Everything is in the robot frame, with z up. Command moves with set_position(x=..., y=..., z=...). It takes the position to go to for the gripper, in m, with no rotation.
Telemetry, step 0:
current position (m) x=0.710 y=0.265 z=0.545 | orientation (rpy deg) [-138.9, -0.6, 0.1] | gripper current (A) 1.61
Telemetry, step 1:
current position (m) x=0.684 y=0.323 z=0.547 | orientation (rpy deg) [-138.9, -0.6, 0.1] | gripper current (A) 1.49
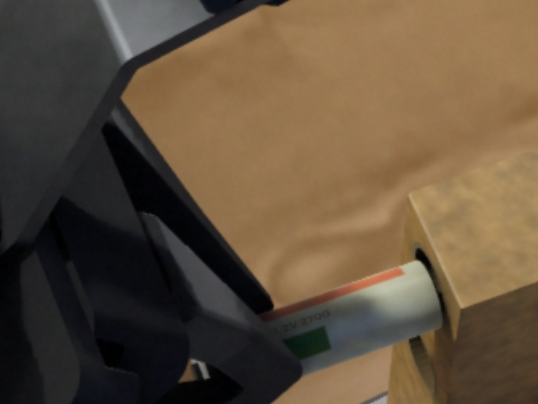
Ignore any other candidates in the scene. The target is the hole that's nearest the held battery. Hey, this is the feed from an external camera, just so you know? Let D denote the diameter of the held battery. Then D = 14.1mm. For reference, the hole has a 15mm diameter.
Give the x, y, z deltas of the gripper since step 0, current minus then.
x=-0.026 y=0.058 z=0.002
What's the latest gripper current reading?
1.49 A
